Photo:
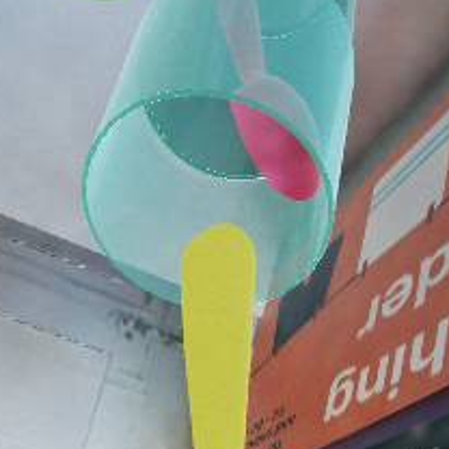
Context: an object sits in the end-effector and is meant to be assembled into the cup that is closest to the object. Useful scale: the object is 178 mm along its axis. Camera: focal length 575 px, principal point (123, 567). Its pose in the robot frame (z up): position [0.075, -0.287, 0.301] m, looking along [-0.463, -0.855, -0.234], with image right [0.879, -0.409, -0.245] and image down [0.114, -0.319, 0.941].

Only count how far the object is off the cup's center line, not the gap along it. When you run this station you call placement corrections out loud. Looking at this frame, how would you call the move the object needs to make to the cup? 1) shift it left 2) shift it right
1
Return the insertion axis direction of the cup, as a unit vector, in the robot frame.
[0.00, 0.00, -1.00]
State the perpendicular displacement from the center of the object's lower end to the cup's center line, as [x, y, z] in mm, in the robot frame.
[-7.6, 1.1, 0.0]
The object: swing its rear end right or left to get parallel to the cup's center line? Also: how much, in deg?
left, 11°
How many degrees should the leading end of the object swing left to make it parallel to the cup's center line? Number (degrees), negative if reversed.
-11
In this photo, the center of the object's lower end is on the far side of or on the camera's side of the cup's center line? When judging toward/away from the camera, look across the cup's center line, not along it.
camera's side
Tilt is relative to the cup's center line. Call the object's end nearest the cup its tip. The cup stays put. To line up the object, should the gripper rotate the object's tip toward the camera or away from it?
Rotate the tip 3° away from the camera.
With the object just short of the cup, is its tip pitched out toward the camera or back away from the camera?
Out toward the camera
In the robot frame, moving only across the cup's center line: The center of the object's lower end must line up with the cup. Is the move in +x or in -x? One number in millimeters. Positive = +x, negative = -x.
-7.6
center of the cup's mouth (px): (202, 220)
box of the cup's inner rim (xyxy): [86, 94, 328, 306]
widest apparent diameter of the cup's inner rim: 245 px
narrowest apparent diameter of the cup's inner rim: 208 px
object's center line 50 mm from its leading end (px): (219, 359)
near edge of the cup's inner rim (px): (231, 98)
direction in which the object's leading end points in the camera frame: [0.05, -0.98, 0.17]
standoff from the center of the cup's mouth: 2.0 mm
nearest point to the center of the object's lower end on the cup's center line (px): (201, 225)
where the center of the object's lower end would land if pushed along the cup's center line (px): (224, 219)
